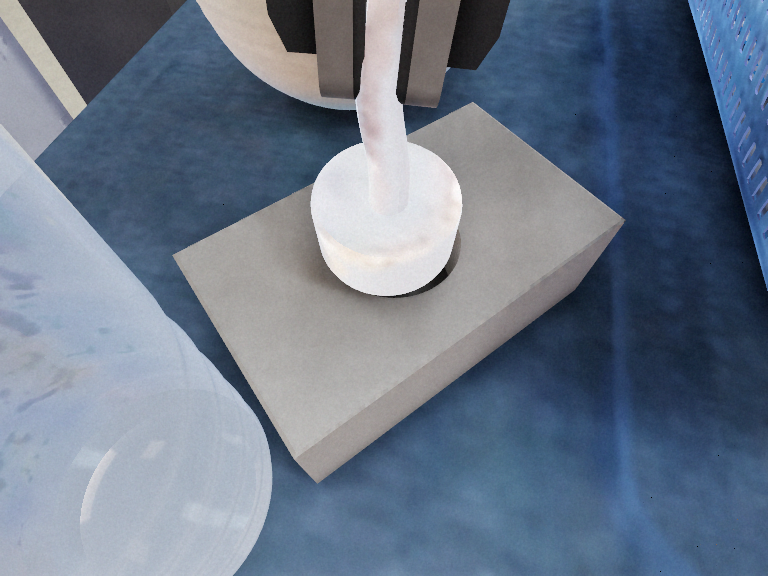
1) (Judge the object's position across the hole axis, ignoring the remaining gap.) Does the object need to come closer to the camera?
No.
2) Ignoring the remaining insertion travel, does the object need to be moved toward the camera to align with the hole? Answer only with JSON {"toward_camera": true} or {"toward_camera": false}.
{"toward_camera": false}
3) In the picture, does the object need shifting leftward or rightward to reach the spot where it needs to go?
It needs shifting rightward.
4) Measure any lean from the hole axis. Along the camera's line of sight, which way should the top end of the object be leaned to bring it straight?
Away from the camera
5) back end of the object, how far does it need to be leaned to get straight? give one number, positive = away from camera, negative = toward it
+5°
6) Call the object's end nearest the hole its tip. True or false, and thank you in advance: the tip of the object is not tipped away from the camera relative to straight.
False
